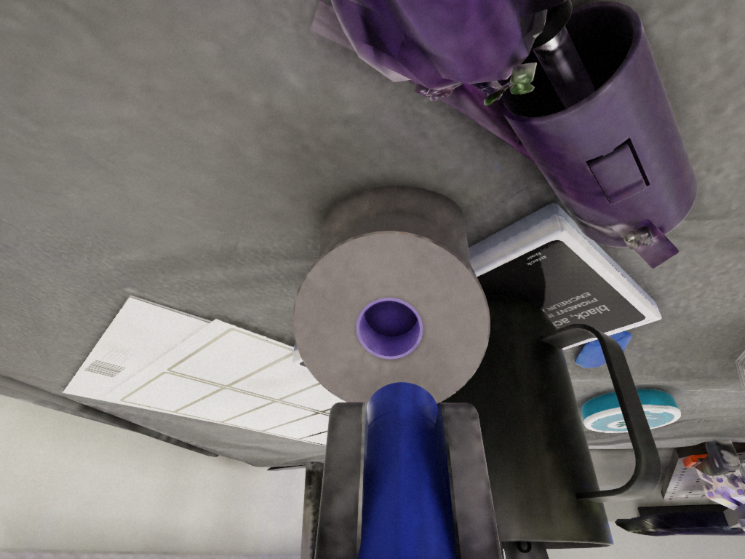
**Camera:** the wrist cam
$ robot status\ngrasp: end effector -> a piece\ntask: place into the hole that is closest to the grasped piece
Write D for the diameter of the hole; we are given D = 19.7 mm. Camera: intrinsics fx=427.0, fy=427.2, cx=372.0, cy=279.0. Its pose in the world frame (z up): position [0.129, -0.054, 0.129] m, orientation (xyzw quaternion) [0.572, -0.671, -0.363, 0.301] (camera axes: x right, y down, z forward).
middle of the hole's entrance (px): (389, 329)
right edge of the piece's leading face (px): (438, 415)
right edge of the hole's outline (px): (419, 331)
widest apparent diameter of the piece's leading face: 72 px
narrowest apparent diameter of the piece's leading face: 62 px
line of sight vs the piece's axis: 35°
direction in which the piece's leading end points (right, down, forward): [0.06, -0.30, 0.95]
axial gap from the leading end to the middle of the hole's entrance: 40 mm
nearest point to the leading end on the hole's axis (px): (381, 400)
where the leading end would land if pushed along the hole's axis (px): (404, 339)
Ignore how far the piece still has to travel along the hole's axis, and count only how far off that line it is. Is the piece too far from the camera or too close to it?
Too far from the camera, by 3 mm.
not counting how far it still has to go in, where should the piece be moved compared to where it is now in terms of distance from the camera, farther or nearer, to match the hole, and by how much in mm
nearer, 3 mm
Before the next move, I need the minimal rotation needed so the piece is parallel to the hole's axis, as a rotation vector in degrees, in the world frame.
[-1, 0, 1]
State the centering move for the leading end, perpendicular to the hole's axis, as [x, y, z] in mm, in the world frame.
[3.1, 4.5, -2.3]
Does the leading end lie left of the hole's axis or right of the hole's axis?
right
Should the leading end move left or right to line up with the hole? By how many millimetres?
5 mm left
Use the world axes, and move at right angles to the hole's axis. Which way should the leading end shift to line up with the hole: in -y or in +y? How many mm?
5 mm +y
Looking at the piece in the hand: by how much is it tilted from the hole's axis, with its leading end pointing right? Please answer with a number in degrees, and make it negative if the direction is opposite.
-2
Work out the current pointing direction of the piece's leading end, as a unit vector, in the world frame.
[-0.62, 0.06, -0.78]
